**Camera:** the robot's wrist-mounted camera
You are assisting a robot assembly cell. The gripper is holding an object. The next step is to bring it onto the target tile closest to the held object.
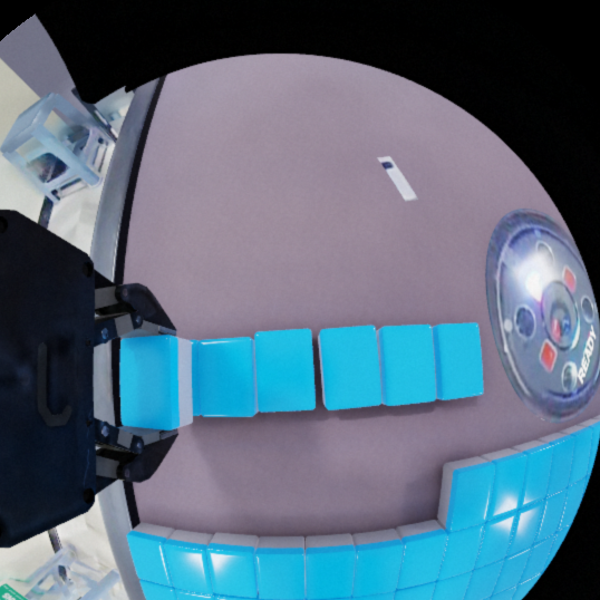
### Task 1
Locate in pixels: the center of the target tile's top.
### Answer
[173, 378]

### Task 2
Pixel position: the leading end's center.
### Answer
[167, 382]

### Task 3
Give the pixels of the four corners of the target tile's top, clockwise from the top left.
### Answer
[150, 342], [197, 339], [199, 416], [152, 414]

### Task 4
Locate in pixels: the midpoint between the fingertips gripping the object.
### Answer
[157, 382]

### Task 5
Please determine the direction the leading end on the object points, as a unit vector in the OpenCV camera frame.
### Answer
[0.19, 0.09, 0.98]

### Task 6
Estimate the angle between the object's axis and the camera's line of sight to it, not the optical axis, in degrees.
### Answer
31.9 deg

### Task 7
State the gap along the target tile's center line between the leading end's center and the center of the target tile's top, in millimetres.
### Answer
12.7 mm

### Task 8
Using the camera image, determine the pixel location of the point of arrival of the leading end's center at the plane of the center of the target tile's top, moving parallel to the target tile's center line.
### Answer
[176, 381]

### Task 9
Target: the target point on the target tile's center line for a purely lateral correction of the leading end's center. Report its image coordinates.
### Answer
[164, 378]

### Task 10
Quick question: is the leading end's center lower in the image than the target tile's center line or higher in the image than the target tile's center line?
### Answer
Lower

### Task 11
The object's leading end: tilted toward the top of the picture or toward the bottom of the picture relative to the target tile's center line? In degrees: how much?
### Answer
Down, 1.1 deg

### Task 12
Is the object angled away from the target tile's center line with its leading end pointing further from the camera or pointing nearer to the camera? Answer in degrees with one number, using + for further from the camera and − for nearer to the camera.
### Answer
-4.4

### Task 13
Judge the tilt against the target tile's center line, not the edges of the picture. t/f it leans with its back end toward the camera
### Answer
false

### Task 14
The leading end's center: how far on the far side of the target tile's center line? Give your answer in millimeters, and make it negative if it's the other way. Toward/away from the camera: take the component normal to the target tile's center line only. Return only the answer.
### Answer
-1.9

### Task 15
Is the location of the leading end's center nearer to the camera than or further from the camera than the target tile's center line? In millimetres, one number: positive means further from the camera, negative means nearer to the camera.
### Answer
-1.9
